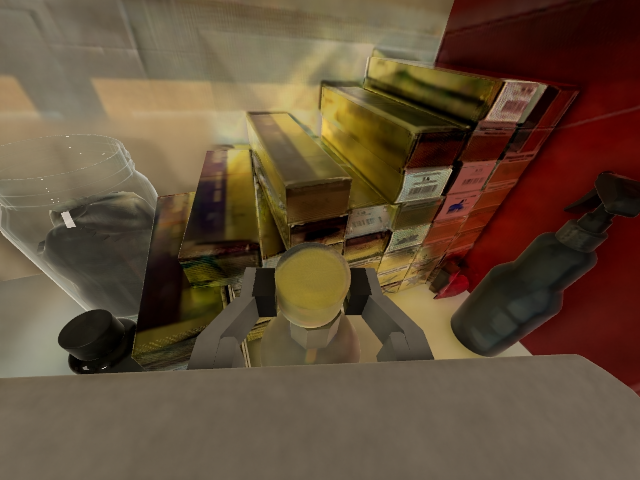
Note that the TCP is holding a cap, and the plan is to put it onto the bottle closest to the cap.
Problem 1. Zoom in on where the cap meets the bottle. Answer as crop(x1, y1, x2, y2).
crop(260, 220, 400, 360)
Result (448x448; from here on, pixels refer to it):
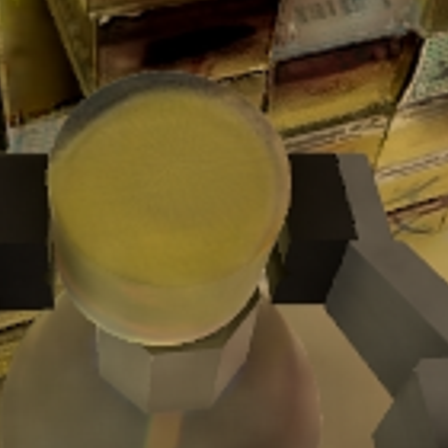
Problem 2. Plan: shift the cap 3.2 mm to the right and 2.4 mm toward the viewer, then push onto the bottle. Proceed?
Not yet. Swing the cap's top 10.4° away from the viewer, pivoting on its leading end. Then make that move, and slide it straight on.
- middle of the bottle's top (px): (176, 275)
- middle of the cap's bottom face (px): (160, 241)
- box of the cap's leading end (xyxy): [54, 151, 262, 348]
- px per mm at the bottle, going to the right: 6.1
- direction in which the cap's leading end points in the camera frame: [-0.09, 0.61, 0.79]
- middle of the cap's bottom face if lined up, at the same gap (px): (178, 256)
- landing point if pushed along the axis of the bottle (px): (158, 261)
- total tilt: 10.6°
